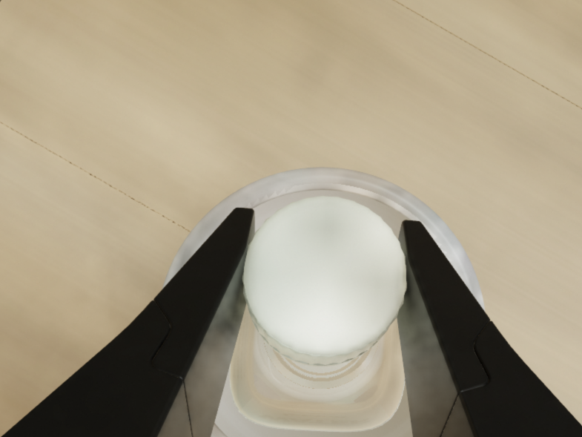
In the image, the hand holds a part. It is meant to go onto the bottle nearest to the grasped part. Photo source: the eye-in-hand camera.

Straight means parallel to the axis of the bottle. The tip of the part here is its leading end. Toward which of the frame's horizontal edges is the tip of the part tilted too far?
Toward the bottom edge
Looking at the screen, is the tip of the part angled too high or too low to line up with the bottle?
Too low
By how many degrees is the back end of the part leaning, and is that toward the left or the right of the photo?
2°, toward the right.
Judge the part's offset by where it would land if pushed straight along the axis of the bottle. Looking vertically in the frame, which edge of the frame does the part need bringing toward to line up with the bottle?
The bottom edge
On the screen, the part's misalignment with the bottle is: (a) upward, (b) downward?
(a) upward
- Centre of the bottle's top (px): (322, 326)
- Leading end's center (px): (322, 291)
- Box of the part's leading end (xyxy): [247, 220, 396, 366]
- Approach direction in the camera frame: [-0.10, 0.17, 0.98]
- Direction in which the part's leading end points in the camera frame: [-0.13, 0.28, 0.95]
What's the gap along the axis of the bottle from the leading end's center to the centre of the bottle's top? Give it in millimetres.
Hard to tell when looking along the axis: roughly 6 to 25 mm. A look from the side would help.
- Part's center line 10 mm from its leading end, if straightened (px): (322, 287)
